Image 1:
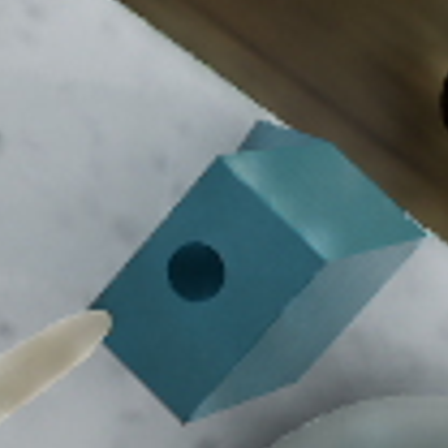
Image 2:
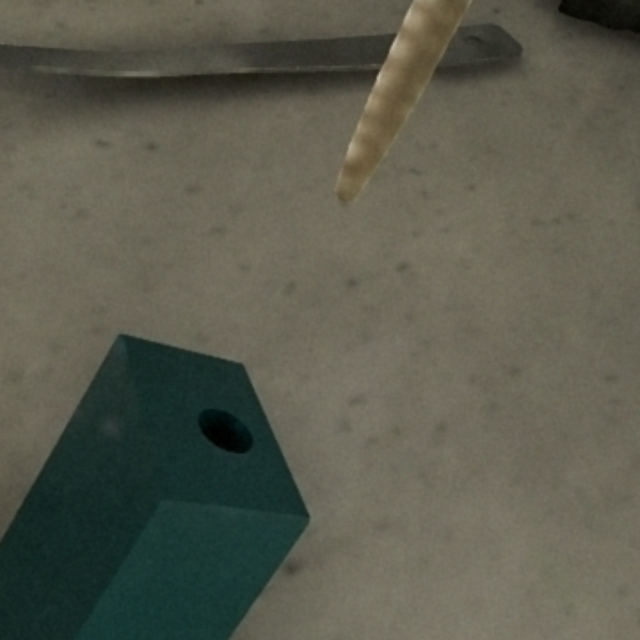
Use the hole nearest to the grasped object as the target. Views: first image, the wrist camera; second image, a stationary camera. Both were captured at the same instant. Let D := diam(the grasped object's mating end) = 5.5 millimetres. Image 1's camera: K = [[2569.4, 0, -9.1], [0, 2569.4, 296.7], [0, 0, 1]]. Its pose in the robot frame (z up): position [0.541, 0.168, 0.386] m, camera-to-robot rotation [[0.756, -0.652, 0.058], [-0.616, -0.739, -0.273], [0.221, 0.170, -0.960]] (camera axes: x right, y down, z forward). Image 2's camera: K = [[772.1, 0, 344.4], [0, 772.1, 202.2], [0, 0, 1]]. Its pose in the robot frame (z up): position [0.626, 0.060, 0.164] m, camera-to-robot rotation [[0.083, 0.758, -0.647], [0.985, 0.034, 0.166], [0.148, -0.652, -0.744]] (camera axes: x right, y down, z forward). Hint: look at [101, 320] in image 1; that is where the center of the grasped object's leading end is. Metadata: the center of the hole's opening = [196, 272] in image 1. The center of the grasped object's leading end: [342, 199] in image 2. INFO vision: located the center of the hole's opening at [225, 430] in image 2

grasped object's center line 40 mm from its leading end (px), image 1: [14, 377]
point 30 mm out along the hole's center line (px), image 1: [107, 292]
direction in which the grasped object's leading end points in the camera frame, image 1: [0.27, -0.14, 0.95]
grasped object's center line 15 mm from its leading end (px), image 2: [398, 87]
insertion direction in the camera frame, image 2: [-0.52, 0.82, 0.23]
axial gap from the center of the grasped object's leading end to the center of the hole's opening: 33.9 mm
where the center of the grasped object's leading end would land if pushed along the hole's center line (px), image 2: [205, 418]
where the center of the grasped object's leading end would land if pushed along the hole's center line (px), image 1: [201, 294]
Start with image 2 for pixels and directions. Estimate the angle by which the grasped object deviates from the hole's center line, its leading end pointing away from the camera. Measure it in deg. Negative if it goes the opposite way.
9
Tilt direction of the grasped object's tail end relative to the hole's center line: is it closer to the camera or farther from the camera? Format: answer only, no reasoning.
closer
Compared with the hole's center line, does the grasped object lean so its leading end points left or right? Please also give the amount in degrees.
right, 5°
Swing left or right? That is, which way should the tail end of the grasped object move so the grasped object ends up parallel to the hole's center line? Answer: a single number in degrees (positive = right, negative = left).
5
